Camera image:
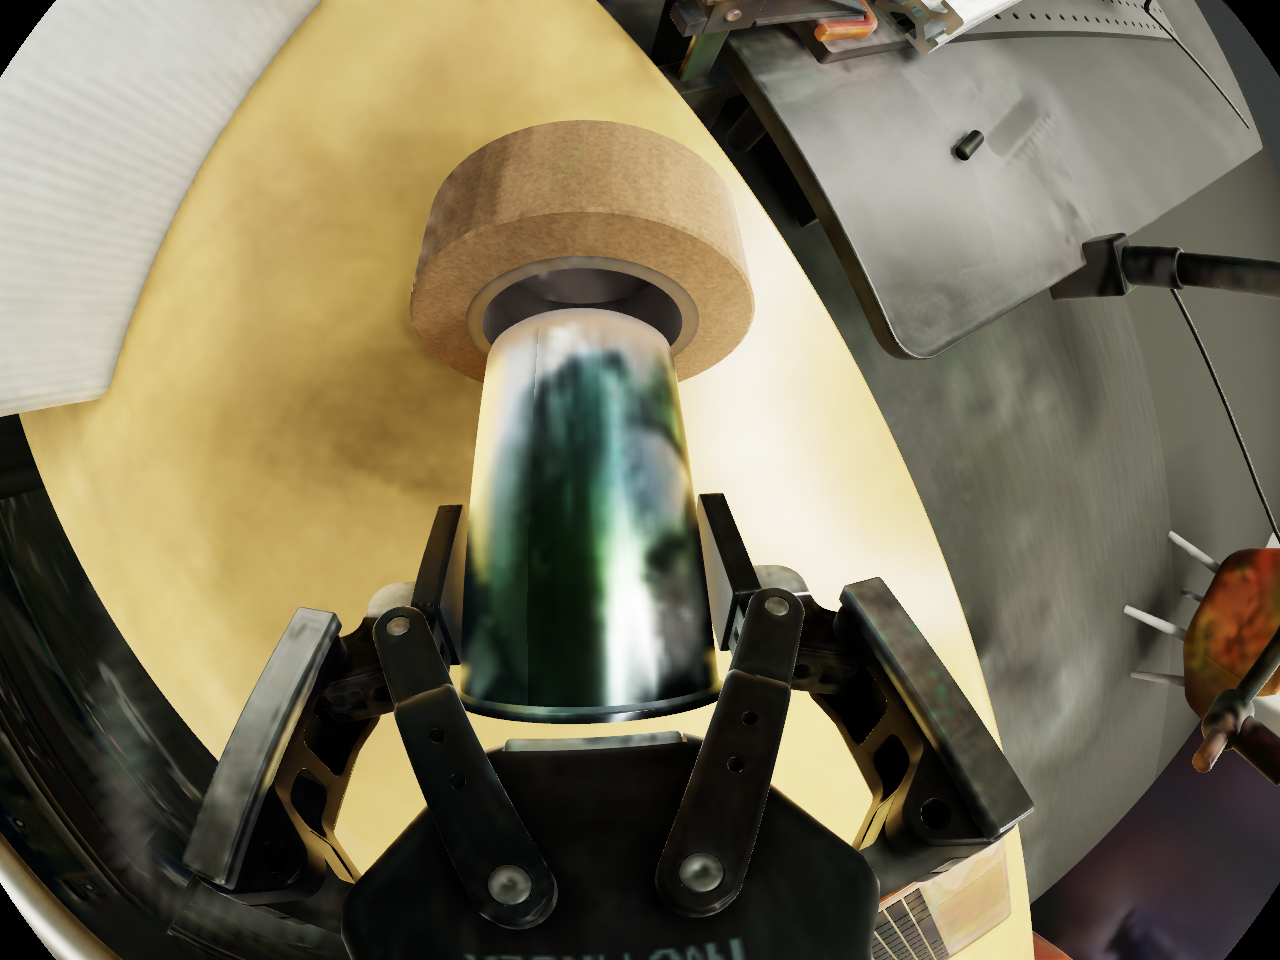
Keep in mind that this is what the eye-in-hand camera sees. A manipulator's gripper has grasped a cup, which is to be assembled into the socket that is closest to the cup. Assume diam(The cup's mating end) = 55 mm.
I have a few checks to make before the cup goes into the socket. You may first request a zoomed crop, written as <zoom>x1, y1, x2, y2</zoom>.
<zoom>150, 50, 890, 790</zoom>
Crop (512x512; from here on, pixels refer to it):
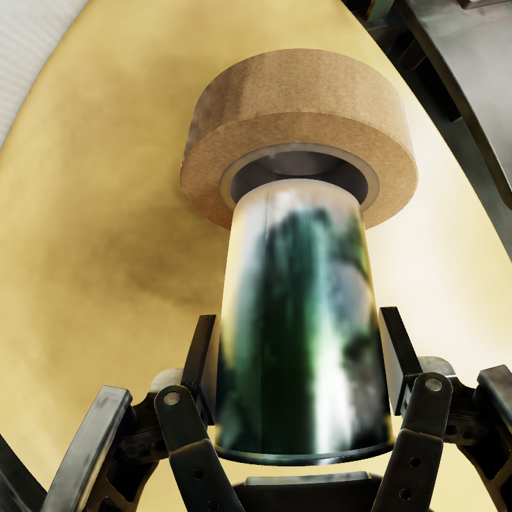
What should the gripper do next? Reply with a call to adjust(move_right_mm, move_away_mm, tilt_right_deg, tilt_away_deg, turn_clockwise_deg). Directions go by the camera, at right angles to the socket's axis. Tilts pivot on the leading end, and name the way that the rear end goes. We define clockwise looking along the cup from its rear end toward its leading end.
adjust(0.4, 0.1, 0, -1, 0)
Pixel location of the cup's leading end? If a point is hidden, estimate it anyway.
(297, 208)
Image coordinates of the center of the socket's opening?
(299, 193)
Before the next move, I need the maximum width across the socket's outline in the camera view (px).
139
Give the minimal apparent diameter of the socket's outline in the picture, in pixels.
73
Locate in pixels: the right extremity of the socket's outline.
(367, 194)
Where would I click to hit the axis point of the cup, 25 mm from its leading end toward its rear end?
(298, 266)
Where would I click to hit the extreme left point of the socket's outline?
(230, 195)
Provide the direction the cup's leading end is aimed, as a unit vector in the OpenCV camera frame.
[-0.05, -0.97, 0.25]
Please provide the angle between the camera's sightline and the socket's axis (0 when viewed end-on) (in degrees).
58
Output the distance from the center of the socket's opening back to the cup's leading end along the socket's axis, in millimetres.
7
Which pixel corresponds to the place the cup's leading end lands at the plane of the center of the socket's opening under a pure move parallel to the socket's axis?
(297, 193)
